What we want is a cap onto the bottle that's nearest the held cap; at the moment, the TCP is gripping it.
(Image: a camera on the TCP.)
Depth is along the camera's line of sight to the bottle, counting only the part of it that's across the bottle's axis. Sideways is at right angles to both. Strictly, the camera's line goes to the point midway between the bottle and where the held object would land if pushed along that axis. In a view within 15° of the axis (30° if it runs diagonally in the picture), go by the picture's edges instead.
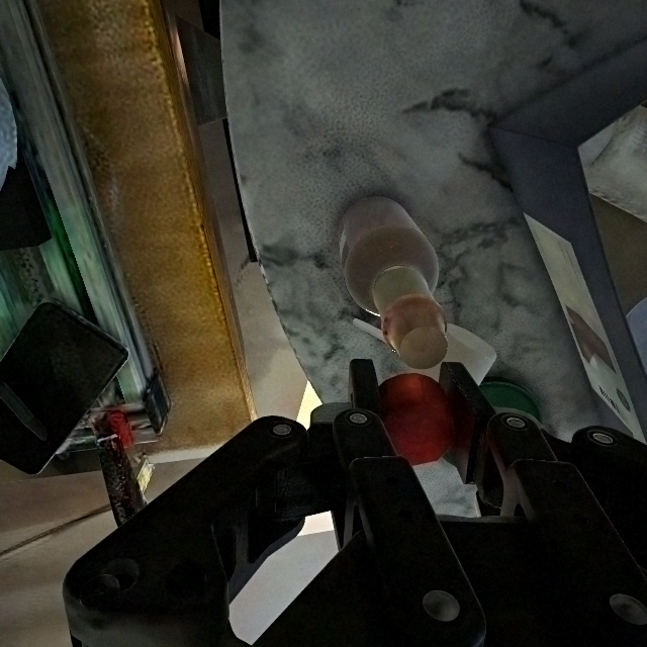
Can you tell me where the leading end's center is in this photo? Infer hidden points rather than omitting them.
(407, 404)

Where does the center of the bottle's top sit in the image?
(423, 348)

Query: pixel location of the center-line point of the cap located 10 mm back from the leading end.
(412, 426)

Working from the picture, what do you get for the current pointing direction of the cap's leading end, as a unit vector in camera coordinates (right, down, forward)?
[0.00, -0.51, 0.86]

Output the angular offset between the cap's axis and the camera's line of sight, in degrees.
41°

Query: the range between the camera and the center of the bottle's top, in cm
19.3 cm

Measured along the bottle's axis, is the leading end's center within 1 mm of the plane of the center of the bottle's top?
no

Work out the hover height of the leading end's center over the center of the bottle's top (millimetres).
32.4 mm

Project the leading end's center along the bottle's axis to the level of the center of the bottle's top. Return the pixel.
(393, 356)

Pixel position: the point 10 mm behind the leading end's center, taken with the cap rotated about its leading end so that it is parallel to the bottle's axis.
(413, 423)

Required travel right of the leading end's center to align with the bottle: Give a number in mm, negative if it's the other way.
+11.4

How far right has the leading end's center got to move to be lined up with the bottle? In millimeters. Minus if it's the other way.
+11.4

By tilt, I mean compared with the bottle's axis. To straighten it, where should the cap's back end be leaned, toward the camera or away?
It should be leaned toward the camera.

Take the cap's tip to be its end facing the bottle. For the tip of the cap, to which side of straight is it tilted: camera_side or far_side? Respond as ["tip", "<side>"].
["tip", "camera_side"]
